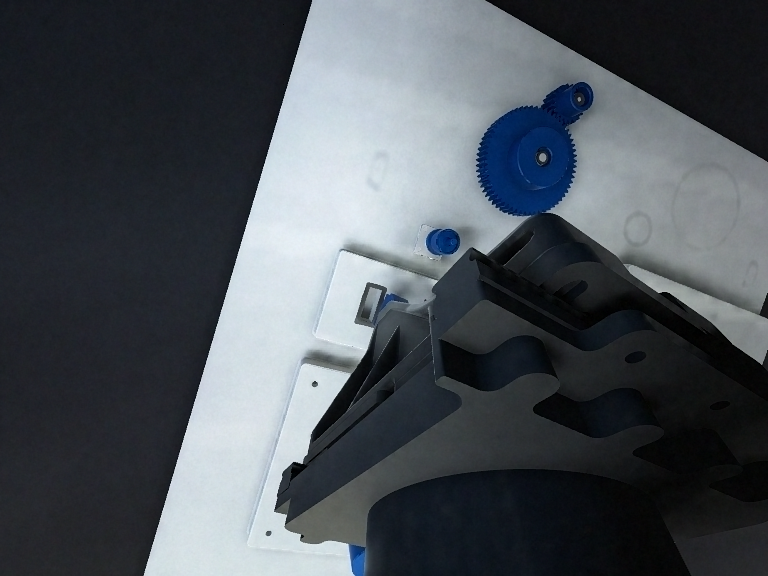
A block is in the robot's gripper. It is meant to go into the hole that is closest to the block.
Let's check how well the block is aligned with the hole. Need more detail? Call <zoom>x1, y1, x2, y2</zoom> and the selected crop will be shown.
<zoom>330, 250, 430, 350</zoom>
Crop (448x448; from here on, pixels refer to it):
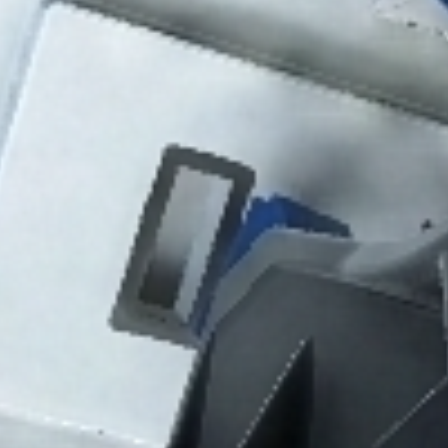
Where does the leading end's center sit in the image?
[246, 273]
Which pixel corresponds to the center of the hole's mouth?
[183, 246]
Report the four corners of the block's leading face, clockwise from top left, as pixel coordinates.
[254, 194], [300, 215], [239, 351], [192, 332]
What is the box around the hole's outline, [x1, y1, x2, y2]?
[132, 164, 234, 328]
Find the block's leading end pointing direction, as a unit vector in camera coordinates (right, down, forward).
[-0.29, -0.14, 0.95]
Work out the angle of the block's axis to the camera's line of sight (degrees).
21
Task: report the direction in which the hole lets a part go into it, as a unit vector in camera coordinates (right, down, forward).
[-0.22, -0.12, 0.97]
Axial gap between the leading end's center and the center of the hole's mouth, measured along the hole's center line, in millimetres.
Hard to tell from nearly end-on: about 0 to 9 mm. A side view would help.
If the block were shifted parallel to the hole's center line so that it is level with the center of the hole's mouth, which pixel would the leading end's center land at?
[237, 265]
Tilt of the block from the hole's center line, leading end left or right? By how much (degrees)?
Hard to tell from this view: somewhere between 15 degrees left and 14 degrees right. A closer look or another angle would help.
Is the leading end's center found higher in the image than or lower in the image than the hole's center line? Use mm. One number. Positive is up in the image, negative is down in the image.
-3
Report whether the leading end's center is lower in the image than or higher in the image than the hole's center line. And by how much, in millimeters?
3 mm lower
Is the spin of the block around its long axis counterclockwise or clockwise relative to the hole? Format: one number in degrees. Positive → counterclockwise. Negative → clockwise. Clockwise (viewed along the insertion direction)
-7
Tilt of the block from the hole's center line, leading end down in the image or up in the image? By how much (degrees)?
Unclear from this view: probably between 9 degrees up and 20 degrees down. I'd look again from closer, or from another side.
